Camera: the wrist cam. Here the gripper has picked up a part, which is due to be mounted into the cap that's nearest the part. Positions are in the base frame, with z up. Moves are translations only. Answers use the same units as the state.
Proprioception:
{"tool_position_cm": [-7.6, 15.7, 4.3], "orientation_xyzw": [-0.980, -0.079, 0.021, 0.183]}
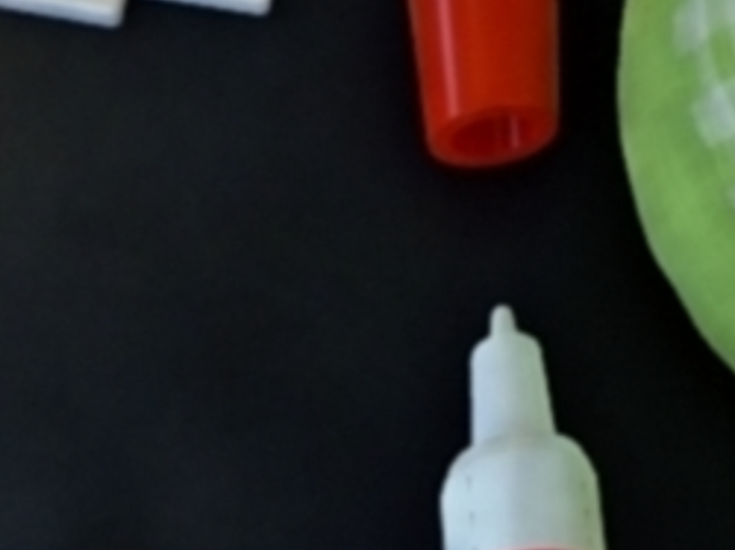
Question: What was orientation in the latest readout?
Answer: [-0.980, -0.079, 0.021, 0.183]
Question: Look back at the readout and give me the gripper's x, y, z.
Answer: [-7.6, 15.7, 4.3]
